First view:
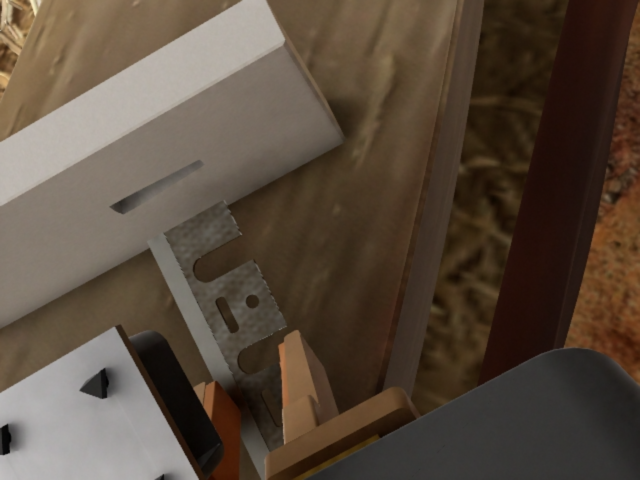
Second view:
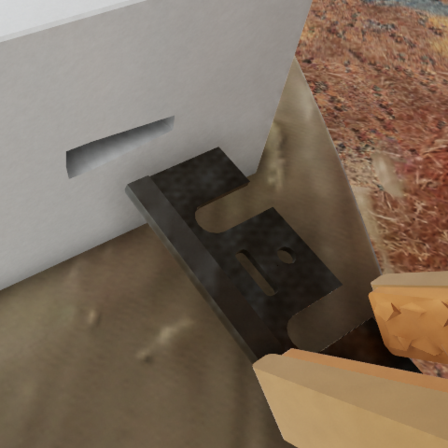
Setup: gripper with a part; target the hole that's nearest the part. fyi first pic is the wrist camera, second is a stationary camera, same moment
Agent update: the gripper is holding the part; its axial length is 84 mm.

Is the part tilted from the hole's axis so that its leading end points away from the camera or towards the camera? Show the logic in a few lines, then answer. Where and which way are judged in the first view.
If it were straight, the part would be seen about 64° from end-on
It's seen about 76° from end-on
Its tail end leans 76 - 64 = 12° away from the camera, so its leading end points towards the camera
So: Towards

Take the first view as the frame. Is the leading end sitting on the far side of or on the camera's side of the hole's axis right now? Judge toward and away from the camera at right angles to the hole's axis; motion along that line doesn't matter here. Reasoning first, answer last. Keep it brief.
The first view: leading end at x=185, y=221, hole at x=158, y=187
The second view: leading end at x=172, y=168, hole at x=122, y=144
Let g be the gap along the axis, d the offset away from the first view's camera, and s the offset to the right in the first view
s ≈ 3.6 mm
In the first view it looks 11.2 mm out along the axis: 0.87 g + 0.49 d - 0.01 s = 11.2
In the second view it looks -3.5 mm across the axis (down is positive): 0.84 d - 0.54 s = -3.5
Solving: g = 14.0 mm, d = -1.9 mm
So: Camera's side

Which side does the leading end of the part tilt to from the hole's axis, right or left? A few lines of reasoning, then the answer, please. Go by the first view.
Leading end at x=185, y=221
50 mm back along its center line: x=266, y=385
If it were straight, that would be at x=250, y=389
The difference has a component of 17.3 px right
At about 3.92 px/mm, that's 17.3 / 3.92 = 4.4 mm
Its tail end leans asin(4.4 / 50) = 5° that way, so its leading end points left
So: Left
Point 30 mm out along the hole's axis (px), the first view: x=193, y=278
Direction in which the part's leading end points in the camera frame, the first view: [-0.46, -0.88, 0.13]
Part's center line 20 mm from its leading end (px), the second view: x=230, y=238
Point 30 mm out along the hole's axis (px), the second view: x=206, y=221
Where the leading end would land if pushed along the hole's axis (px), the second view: x=136, y=136
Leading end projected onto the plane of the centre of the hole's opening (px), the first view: x=169, y=179

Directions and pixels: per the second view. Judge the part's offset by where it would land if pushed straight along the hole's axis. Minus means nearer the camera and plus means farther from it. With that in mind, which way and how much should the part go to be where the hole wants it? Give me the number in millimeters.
-2.2 mm

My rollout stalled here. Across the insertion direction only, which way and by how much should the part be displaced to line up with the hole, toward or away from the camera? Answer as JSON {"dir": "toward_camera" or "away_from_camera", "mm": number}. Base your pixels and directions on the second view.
{"dir": "toward_camera", "mm": 2.2}

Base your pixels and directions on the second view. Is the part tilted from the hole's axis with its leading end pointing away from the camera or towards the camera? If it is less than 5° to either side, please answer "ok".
Towards

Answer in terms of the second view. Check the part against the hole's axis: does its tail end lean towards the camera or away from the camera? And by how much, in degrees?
11° away
